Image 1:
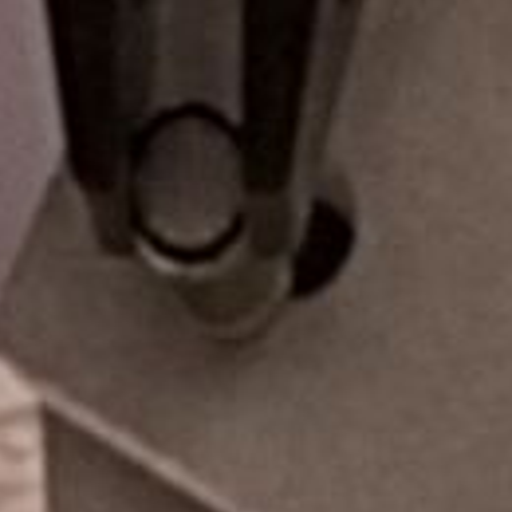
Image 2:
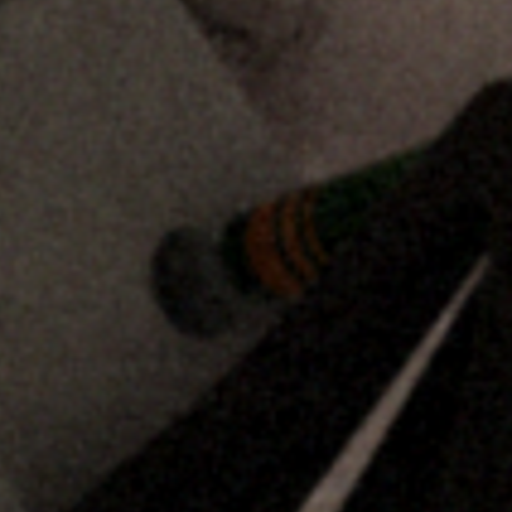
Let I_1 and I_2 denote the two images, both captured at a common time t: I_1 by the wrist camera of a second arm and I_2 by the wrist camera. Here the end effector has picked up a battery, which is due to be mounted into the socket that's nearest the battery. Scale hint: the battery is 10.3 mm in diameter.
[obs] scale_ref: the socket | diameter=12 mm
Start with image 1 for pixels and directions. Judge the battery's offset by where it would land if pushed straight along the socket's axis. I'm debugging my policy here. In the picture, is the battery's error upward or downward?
Downward
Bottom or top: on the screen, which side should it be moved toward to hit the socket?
top
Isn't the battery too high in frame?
No
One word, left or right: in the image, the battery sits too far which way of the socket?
left
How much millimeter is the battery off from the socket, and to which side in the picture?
4.8 mm to the left
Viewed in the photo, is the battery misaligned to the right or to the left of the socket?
Left
